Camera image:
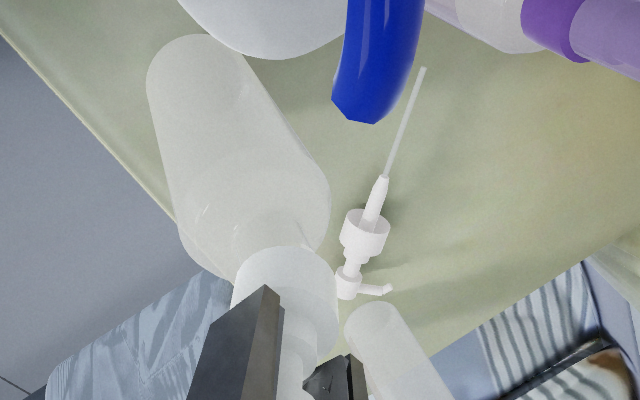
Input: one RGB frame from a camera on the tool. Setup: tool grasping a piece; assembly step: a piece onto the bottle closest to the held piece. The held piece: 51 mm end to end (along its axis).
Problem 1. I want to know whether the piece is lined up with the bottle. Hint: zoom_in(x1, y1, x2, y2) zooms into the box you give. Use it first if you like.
zoom_in(170, 160, 380, 370)
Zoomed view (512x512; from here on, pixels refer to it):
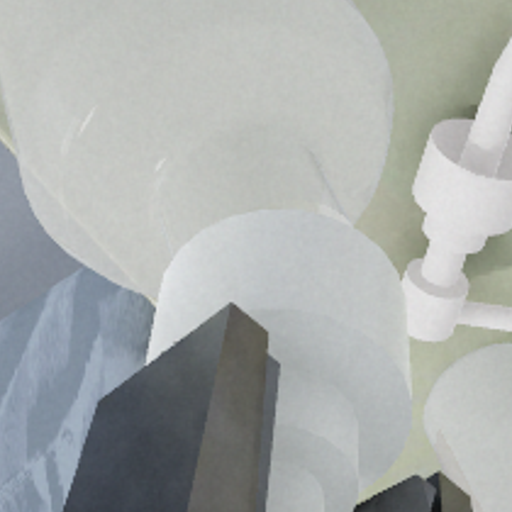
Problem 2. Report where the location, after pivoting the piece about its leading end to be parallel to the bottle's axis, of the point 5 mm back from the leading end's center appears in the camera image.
[297, 340]
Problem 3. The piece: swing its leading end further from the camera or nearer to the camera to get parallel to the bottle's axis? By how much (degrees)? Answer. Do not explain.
Nearer, 8 degrees
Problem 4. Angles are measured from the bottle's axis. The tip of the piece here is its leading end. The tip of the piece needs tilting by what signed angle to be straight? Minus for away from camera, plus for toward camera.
+8°
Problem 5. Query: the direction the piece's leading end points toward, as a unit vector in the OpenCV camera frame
[0.02, -0.52, 0.86]
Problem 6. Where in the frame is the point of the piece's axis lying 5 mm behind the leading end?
[279, 340]
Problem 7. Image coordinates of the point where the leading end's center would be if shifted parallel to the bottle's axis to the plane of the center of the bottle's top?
[236, 199]
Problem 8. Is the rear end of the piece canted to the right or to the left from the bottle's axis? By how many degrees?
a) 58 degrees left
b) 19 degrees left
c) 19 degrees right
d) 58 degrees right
b
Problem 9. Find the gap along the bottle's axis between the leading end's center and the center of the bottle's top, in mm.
18.6 mm
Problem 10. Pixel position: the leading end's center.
[283, 307]
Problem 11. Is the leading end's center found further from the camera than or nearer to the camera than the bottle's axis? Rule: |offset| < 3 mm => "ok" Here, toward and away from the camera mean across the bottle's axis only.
ok
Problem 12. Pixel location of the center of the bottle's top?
[241, 198]
